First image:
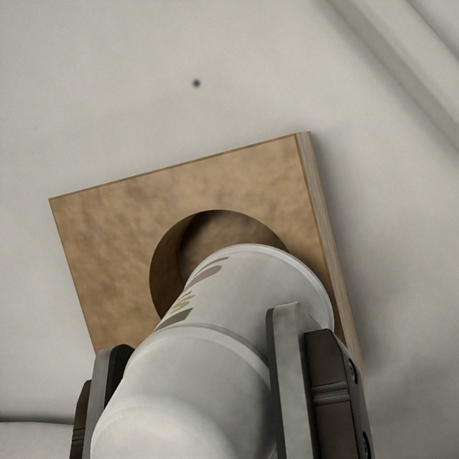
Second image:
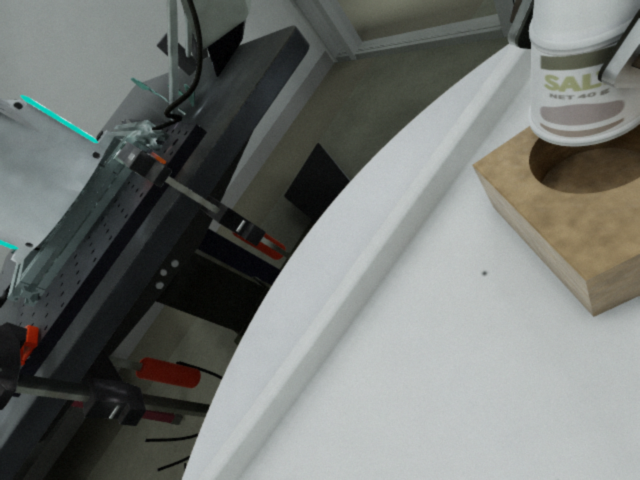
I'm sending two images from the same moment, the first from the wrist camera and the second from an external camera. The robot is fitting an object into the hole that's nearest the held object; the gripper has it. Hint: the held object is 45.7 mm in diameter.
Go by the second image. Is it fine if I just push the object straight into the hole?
Not yet. Swing the object's rear end 5 degrees to the left and 2 degrees further from the camera, pivoting on its leading end. Shift the object 14.6 mm nearer to the camera. Then push it straight in.
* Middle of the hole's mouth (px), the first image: (221, 286)
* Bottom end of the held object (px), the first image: (255, 317)
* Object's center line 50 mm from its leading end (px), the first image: (197, 413)
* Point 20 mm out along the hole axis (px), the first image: (204, 306)
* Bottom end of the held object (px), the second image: (586, 106)
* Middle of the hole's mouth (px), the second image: (590, 148)
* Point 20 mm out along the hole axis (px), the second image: (587, 118)
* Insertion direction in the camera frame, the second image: [0.60, 0.47, 0.65]
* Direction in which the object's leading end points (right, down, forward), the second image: [0.55, 0.44, 0.71]
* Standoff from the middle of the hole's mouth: 12.7 mm
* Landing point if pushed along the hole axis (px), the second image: (589, 125)
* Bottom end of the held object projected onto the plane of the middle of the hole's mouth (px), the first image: (263, 303)
